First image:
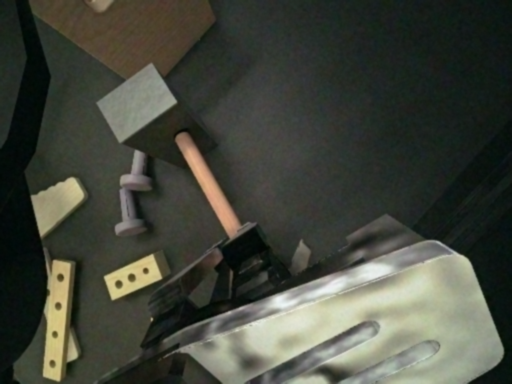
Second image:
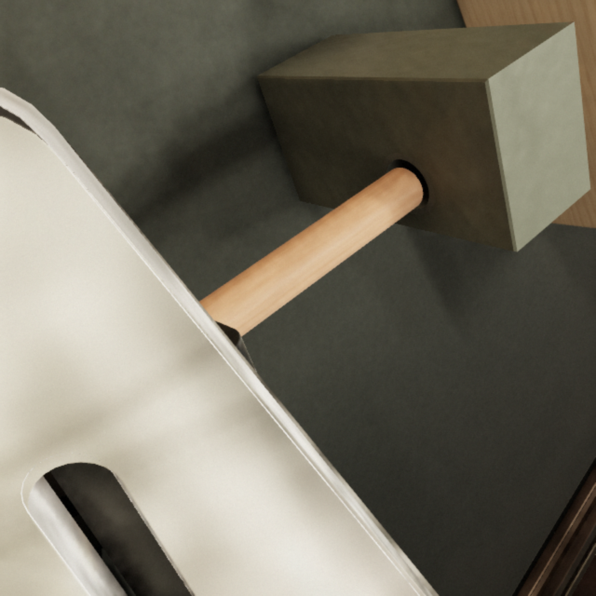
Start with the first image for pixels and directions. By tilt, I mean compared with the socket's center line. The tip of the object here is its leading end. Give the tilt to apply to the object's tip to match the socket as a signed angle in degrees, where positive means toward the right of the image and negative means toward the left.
-2°
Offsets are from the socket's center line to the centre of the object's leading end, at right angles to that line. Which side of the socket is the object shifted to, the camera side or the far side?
The camera side, 2.1 mm.
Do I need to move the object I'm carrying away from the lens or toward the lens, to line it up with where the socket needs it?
I need to move it away from the lens.
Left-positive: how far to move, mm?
-1.5 mm
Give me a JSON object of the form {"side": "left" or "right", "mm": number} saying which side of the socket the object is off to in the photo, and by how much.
{"side": "left", "mm": 1.5}
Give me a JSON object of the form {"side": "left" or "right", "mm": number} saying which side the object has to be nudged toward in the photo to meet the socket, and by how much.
{"side": "right", "mm": 1.5}
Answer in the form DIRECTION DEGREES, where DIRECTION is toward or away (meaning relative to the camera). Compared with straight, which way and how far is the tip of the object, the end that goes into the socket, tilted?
away 3
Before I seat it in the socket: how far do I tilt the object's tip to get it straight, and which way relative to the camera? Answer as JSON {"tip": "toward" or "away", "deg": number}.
{"tip": "toward", "deg": 3}
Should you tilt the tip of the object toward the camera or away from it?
toward
